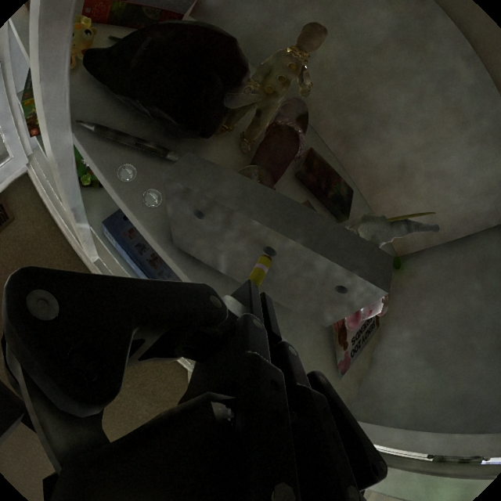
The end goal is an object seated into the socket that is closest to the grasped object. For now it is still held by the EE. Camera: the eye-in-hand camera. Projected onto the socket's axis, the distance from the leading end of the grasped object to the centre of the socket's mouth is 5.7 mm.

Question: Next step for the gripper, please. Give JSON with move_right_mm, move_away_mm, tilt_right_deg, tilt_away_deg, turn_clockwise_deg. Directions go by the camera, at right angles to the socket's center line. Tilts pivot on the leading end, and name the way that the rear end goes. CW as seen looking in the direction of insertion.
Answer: {"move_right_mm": -0.3, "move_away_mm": 0.0, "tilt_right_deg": -1, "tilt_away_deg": 6, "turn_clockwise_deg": 0}
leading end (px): (266, 258)
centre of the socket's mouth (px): (269, 251)
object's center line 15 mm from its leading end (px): (257, 276)
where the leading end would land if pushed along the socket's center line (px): (270, 251)
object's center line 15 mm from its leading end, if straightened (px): (256, 277)
